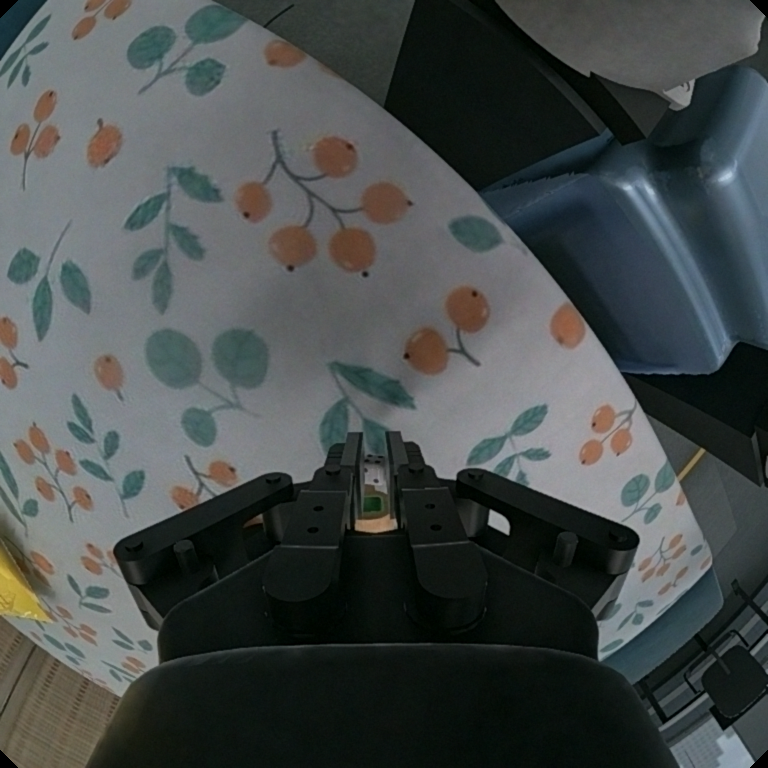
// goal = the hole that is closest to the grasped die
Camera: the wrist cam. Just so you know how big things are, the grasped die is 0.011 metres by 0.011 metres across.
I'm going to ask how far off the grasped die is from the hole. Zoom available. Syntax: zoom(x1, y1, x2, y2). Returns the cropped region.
zoom(310, 450, 420, 560)
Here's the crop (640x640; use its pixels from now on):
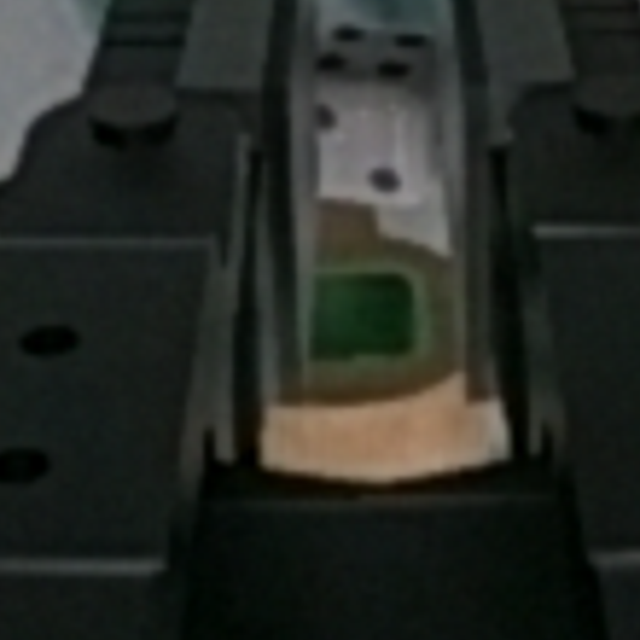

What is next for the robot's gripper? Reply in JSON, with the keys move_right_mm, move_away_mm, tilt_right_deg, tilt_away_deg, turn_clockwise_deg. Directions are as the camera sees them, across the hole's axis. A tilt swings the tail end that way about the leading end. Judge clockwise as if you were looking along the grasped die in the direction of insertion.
{"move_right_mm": -2.7, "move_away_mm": 2.2, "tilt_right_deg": 0, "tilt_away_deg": -2, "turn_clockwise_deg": -20}

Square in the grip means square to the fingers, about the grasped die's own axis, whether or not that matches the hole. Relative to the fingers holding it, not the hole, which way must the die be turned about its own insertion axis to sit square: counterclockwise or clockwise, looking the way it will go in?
Counterclockwise

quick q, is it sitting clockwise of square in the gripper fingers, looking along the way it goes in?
yes

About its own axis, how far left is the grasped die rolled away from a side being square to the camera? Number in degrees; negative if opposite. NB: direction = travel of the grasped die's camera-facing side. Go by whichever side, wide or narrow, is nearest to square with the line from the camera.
+17
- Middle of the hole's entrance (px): (345, 314)
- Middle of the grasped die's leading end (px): (375, 174)
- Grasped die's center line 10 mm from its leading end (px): (371, 62)
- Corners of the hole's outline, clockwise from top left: (271, 277), (409, 269), (422, 353), (276, 362)
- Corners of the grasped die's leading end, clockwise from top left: (329, 132), (457, 148), (423, 219), (288, 201)
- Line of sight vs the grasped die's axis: 58 degrees
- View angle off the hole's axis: 53 degrees
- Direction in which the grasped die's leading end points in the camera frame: [0.02, 0.96, 0.29]
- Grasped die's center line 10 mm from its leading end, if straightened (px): (372, 64)
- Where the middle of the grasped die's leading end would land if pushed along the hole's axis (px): (378, 329)
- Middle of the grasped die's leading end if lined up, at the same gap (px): (339, 160)
